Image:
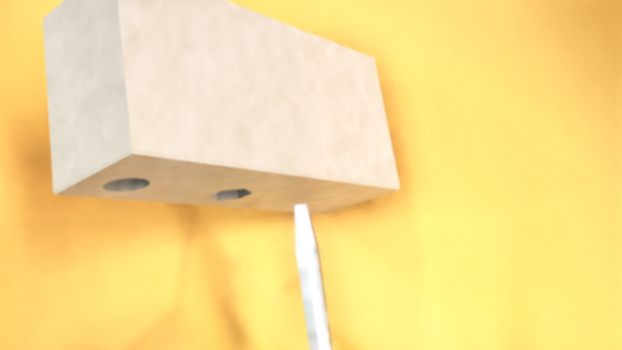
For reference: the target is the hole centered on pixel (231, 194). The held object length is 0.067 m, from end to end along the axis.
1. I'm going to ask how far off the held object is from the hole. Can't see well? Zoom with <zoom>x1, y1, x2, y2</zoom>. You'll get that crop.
<zoom>150, 40, 460, 350</zoom>
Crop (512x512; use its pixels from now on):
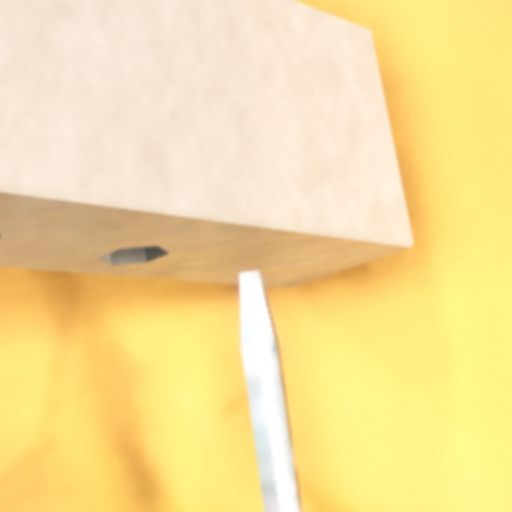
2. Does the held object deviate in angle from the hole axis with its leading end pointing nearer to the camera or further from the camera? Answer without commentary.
nearer
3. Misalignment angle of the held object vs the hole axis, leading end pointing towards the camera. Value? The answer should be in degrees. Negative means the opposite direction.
12
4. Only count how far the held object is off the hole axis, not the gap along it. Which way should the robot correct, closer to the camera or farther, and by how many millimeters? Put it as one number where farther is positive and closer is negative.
+9 mm
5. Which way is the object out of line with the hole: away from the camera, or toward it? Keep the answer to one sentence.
It is out of line toward the camera.
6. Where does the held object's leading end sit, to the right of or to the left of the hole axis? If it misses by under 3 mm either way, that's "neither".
right
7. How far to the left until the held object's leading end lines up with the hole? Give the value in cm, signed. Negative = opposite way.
1.3
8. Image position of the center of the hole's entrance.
(134, 255)
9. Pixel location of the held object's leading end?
(249, 271)
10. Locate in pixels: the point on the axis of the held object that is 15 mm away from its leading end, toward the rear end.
(269, 408)
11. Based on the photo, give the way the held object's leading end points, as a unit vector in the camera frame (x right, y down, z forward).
[-0.14, -0.99, 0.05]
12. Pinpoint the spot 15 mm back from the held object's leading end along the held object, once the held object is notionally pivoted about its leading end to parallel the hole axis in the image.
(271, 408)
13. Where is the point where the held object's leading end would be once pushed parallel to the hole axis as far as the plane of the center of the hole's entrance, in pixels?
(241, 220)
